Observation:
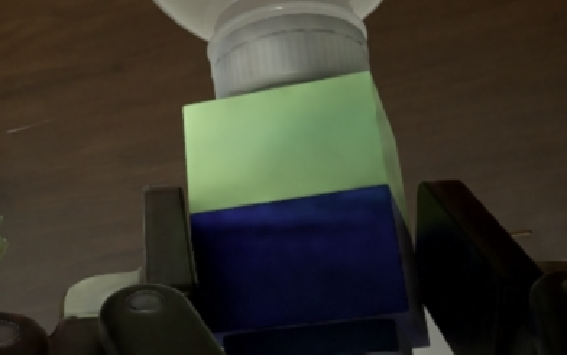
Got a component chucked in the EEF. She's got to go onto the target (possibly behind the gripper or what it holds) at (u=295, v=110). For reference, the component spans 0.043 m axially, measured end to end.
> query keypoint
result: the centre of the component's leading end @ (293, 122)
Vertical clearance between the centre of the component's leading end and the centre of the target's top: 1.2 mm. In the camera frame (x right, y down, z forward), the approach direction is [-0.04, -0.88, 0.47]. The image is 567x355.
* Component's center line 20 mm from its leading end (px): (306, 230)
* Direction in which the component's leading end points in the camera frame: [-0.04, -0.89, 0.45]
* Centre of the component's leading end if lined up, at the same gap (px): (296, 116)
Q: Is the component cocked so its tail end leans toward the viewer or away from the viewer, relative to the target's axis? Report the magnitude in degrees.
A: 1.2° away
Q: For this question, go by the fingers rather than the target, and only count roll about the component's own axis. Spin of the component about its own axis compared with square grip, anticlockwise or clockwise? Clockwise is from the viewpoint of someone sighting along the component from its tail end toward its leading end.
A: Anticlockwise
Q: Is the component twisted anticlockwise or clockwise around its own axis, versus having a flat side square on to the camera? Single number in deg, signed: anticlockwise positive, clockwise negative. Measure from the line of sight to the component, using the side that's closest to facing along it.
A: +9.9
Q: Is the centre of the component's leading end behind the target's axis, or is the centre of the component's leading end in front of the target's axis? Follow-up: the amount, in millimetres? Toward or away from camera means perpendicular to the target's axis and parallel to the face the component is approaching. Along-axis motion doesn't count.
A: 2 mm behind
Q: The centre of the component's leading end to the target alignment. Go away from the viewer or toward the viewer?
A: Toward
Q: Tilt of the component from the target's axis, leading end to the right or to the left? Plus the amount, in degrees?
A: 0.7° right
